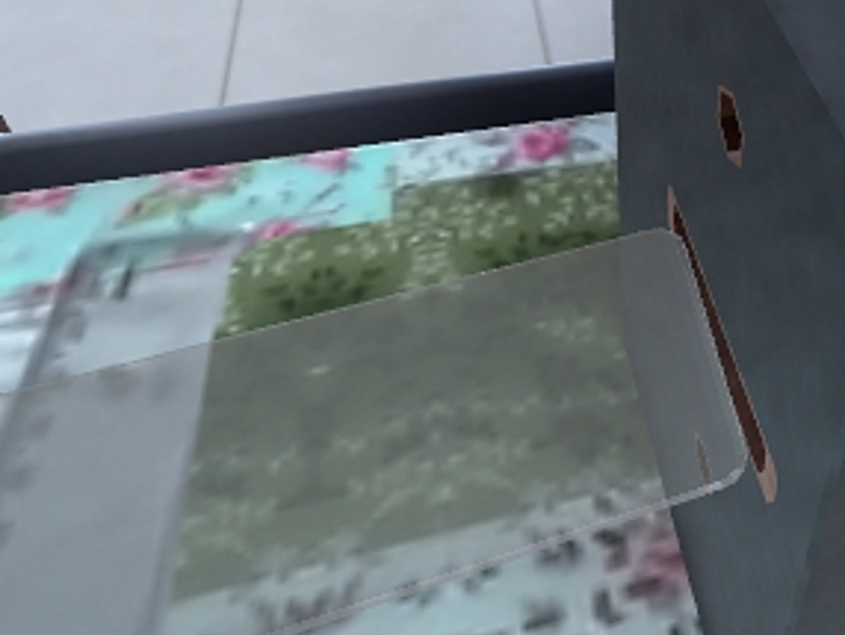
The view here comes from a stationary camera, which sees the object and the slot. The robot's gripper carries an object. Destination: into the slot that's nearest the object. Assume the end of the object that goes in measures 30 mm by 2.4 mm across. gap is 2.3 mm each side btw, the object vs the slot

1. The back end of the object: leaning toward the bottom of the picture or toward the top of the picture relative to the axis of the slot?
down
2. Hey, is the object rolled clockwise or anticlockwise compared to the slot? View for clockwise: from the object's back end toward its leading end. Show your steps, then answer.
Across its leading end, its midline runs from (679, 227) to (753, 471)
Matched to the slot, that would run from (680, 241) to (754, 461)
So it's rolled about 12° clockwise
So: clockwise
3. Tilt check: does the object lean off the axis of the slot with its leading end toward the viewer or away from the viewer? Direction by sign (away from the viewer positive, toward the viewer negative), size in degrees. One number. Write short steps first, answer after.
Leading end at (713, 340)
50 mm back along its center line: (223, 484)
If it were straight, that would be at (207, 472)
The difference has a component of 13.2 px away from the viewer
At about 3.29 px/mm, that's 13.2 / 3.29 = 4.0 mm
Its back end leans asin(4.0 / 50) = 5° that way, so its leading end points toward the viewer
So: -5
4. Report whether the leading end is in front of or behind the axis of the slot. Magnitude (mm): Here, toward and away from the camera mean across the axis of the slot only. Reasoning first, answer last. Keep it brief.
Leading end at (713, 340), slot at (713, 328)
Gap along the axis ≈ 1.3 mm
Pushed straight in, it lands at (724, 337)
Its miss has a component of 8.0 px toward the viewer
Scale that way ≈ 1.83 px/mm
Offset = 8.0 / 1.83 = 4.4 mm
So: 4.4 mm in front
